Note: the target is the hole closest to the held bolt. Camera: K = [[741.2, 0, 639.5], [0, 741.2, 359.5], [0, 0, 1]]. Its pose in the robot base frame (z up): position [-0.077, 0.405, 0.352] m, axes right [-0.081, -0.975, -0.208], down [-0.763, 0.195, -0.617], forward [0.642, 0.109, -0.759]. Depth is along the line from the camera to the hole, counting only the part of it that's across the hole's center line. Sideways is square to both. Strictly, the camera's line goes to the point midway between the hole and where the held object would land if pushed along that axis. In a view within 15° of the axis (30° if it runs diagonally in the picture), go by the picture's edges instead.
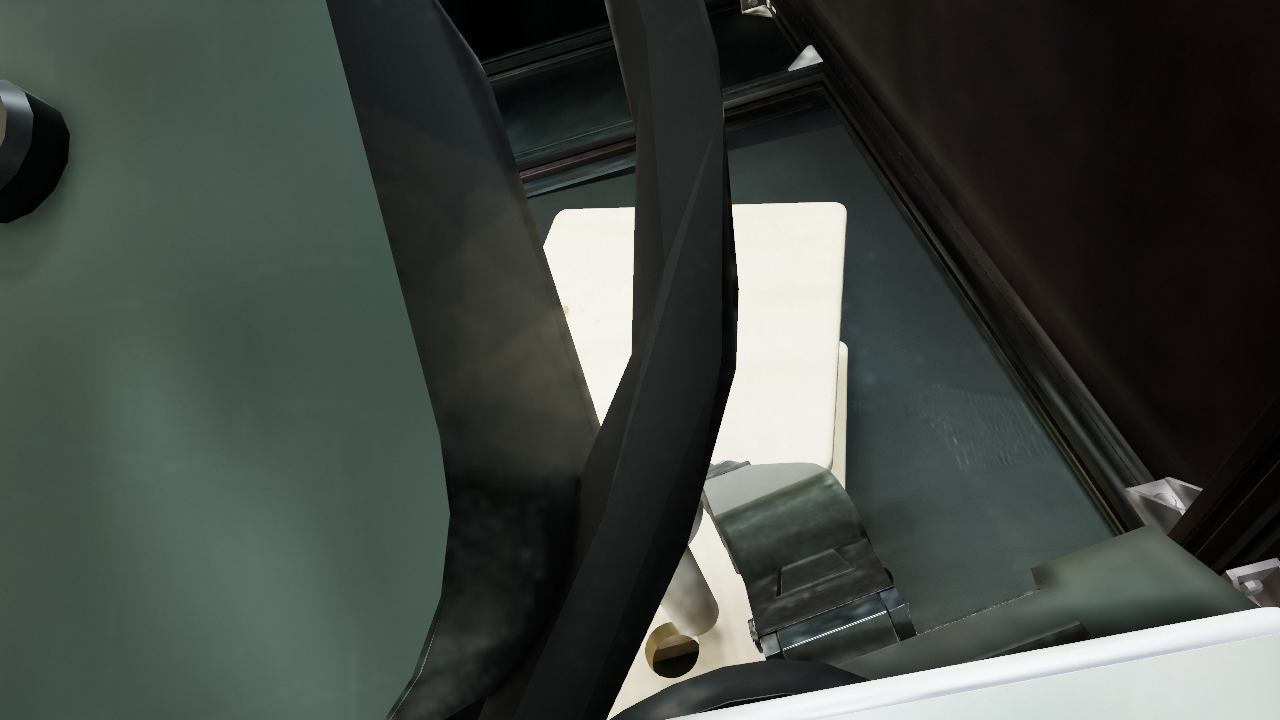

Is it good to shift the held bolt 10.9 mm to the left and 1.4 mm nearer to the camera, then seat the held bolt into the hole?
No. Swing the held bolt's rear end 4° to the right and 14° nearer to the camera, pivoting on its bottom. Then make that move, and slide it straight in.
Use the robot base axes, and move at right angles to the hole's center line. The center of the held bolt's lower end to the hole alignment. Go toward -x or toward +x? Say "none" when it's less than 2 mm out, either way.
-x
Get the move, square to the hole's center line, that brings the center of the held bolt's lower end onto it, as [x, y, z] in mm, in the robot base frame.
[-4.9, 9.8, 0.0]
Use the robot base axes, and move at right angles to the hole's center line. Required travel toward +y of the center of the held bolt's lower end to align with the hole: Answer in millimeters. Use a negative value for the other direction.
9.8
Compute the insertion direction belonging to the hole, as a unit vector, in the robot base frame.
[0.00, 0.00, -1.00]
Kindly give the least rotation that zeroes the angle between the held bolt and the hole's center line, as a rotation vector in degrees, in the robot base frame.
[8, -12, 0]
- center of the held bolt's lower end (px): (696, 615)
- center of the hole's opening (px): (672, 649)
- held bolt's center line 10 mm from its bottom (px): (685, 596)
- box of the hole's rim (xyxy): [645, 622, 699, 678]
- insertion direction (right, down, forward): [0.21, 0.62, 0.76]
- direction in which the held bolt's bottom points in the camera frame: [0.36, 0.73, 0.59]
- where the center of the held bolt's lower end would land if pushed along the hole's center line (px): (702, 628)
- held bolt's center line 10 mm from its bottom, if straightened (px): (691, 602)
